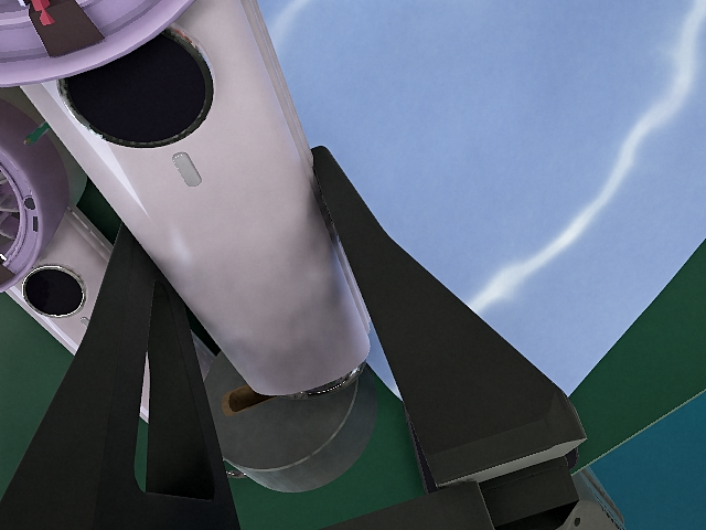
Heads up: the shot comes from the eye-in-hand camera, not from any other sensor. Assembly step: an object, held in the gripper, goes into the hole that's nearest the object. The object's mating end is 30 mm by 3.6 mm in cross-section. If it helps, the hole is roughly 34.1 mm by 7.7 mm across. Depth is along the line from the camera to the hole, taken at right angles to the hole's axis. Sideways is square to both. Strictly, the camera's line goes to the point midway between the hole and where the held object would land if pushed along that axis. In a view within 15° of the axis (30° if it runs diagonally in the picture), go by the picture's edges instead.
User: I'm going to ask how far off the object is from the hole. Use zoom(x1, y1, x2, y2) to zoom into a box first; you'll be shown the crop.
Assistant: zoom(120, 90, 560, 530)
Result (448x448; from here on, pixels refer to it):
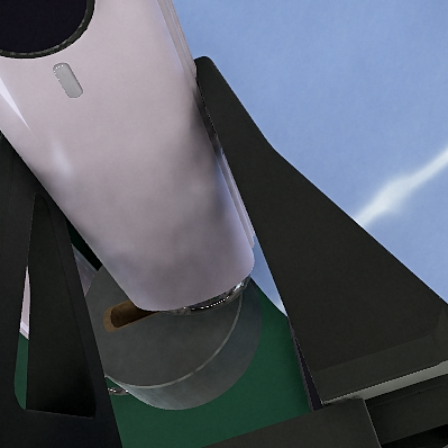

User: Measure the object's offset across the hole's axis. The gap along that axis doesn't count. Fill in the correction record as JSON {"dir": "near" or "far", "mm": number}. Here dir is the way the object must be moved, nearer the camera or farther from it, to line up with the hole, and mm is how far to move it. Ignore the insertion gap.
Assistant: {"dir": "far", "mm": 16.7}
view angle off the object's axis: 29°
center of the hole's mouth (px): (158, 300)
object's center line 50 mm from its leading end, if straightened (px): (145, 226)

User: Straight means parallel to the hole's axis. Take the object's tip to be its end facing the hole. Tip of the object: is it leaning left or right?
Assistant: Left.

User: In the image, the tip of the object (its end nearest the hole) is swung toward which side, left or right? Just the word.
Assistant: left
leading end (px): (211, 307)
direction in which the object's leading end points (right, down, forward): [0.21, 0.59, 0.78]
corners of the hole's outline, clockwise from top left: (109, 309), (204, 270), (210, 291), (112, 330)
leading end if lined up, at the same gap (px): (155, 296)
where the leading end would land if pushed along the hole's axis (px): (214, 310)

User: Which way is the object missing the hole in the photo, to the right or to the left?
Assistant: It's missing it to the right.

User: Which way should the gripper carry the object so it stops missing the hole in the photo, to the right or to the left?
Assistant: It should carry it to the left.
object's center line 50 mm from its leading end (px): (161, 218)
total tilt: 5°
